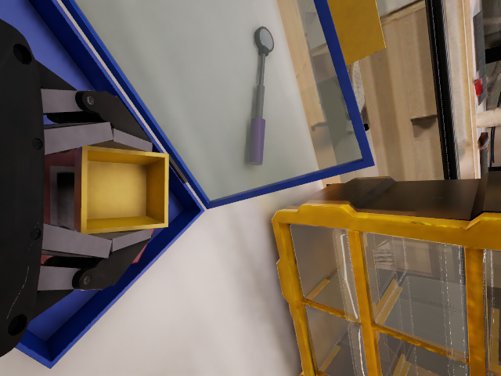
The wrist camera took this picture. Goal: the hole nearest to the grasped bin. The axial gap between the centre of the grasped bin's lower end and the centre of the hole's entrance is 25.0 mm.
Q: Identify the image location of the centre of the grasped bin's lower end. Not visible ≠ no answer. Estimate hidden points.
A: [117, 190]

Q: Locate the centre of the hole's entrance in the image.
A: [99, 206]

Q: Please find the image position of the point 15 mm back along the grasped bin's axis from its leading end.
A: [123, 190]

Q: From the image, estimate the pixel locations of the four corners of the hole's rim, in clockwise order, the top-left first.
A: [56, 171], [134, 173], [135, 235], [57, 246]

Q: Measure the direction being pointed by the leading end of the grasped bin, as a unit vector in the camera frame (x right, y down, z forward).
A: [-0.65, 0.01, 0.76]

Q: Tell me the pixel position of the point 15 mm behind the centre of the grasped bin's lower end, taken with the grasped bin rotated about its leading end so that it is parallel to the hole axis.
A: [125, 190]

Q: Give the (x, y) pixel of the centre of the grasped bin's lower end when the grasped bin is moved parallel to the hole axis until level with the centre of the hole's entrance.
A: [105, 190]

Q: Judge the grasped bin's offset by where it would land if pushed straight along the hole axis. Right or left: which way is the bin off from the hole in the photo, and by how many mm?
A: Right, 3.9 mm

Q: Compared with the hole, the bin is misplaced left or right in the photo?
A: Right

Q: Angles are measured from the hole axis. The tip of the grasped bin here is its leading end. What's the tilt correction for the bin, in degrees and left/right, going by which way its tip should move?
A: 4° left

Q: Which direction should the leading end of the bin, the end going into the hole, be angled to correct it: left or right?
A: left

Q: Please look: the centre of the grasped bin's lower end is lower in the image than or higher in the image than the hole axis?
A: Higher

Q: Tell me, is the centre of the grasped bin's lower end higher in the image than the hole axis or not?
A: Yes

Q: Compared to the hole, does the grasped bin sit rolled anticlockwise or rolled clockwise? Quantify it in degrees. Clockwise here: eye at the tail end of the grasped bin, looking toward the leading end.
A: 1 degree clockwise
